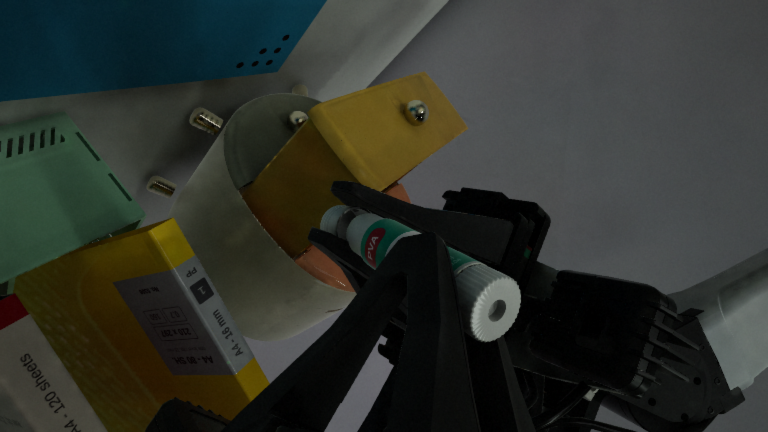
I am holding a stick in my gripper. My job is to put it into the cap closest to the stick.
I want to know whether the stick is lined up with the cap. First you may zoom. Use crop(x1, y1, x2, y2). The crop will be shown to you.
crop(310, 170, 410, 270)
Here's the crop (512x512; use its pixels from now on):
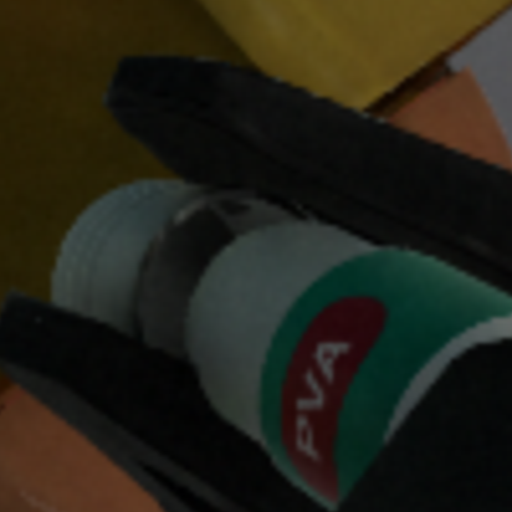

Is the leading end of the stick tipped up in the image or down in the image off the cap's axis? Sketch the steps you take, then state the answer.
Leading end at (270, 316)
10 mm back along its center line: (333, 353)
If it were straight, that would be at (324, 326)
The difference has a component of 24.3 px down in the image
At about 13.32 px/mm, that's 24.3 / 13.32 = 1.8 mm
Its back end leans asin(1.8 / 10) = 10° that way, so its leading end points up in the image
So: Up

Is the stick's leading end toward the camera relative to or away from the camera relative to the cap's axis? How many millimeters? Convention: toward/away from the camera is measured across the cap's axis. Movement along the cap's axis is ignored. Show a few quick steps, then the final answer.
Leading end at (270, 316), cap at (240, 305)
Gap along the axis ≈ 10.0 mm
Pushed straight in, it lands at (221, 306)
Its miss has a component of 18.3 px toward the camera
Scale that way ≈ 11.09 px/mm
Offset = 18.3 / 11.09 = 1.7 mm
So: 1.7 mm toward

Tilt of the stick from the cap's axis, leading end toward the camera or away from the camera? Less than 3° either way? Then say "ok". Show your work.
If it were straight, the stick would be seen about 25° from end-on
It's seen about 33° from end-on
Its back end leans 33 - 25 = 8° away from the camera, so its leading end points toward the camera
So: Toward

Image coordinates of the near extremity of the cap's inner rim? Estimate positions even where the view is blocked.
(141, 286)

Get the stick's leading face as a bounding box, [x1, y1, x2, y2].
[181, 219, 355, 411]

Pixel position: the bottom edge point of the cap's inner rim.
(219, 411)

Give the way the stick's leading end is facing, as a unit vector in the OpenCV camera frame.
[-0.51, -0.25, 0.82]
